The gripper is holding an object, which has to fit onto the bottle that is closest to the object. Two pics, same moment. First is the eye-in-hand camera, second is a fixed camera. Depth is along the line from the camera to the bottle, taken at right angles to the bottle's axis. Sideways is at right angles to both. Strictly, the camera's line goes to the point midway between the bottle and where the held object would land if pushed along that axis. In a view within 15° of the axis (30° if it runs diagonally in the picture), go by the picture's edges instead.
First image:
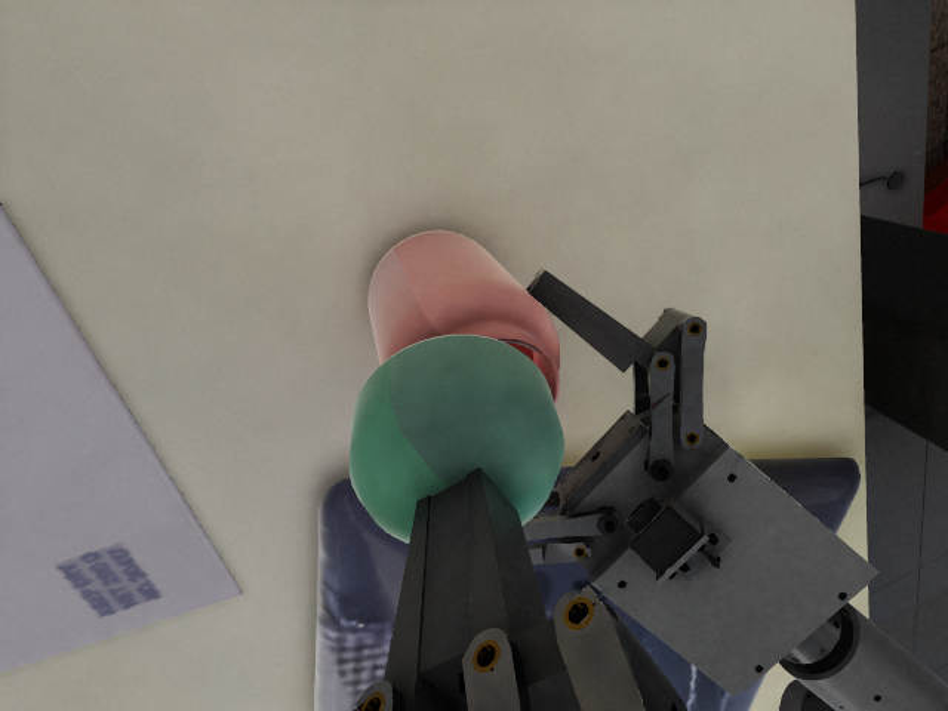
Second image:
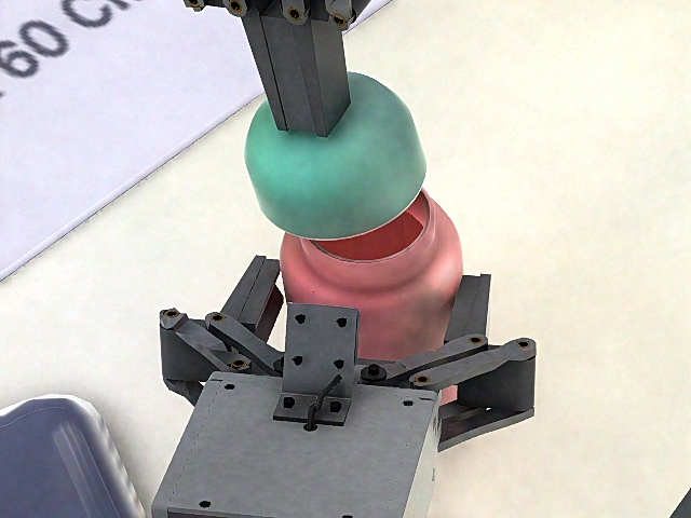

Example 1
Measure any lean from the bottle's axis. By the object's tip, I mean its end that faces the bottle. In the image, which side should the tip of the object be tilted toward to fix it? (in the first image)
Left

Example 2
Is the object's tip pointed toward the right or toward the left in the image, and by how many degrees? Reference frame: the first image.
Toward the right, 9°

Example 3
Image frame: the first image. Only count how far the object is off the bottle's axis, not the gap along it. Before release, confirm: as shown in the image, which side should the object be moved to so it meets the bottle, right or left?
Right

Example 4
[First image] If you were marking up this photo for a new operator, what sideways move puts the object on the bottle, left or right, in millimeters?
Right, 16.0 mm

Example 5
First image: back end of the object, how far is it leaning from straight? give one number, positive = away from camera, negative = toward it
+2°
